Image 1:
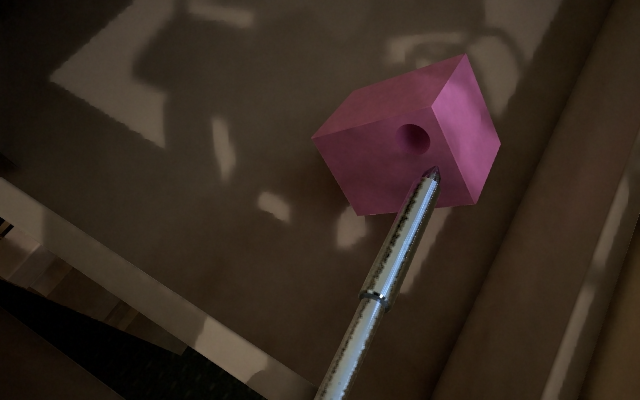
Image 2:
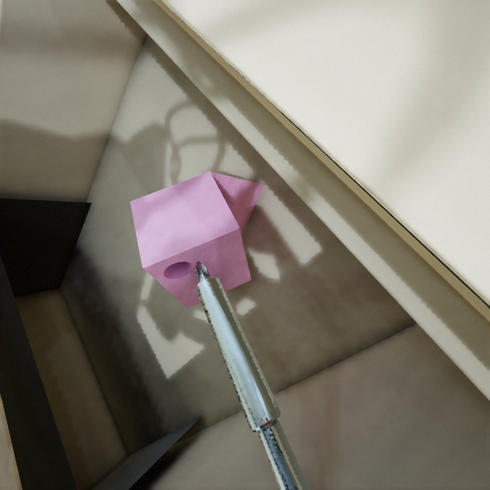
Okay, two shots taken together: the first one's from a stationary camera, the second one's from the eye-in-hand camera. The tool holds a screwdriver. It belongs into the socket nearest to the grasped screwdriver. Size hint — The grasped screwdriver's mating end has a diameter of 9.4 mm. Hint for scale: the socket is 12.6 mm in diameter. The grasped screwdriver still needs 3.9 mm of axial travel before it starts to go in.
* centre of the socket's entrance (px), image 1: x=412, y=139
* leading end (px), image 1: x=436, y=166
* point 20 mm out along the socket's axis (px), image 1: x=390, y=174
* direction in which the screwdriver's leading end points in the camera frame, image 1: [0.44, -0.66, 0.60]
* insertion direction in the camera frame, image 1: [0.47, -0.63, 0.62]
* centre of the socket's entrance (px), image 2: x=178, y=270
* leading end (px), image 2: x=197, y=261
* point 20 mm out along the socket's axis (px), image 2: x=190, y=312
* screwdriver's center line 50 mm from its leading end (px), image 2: x=253, y=393
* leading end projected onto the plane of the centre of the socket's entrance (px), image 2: x=195, y=254
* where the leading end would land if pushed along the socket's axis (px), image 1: x=440, y=159
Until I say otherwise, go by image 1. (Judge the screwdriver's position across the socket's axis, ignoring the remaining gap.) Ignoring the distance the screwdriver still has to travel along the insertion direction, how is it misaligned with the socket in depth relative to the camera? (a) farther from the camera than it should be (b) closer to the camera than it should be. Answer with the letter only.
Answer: a
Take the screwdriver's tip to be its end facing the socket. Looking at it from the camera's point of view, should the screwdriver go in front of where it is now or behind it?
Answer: front
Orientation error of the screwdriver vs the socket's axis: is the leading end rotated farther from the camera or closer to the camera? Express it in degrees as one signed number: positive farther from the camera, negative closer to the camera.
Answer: -2
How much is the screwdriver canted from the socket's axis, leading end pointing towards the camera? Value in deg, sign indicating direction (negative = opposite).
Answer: 2
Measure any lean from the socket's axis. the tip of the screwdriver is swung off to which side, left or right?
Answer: left
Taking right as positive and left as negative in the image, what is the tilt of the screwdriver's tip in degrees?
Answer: -3°
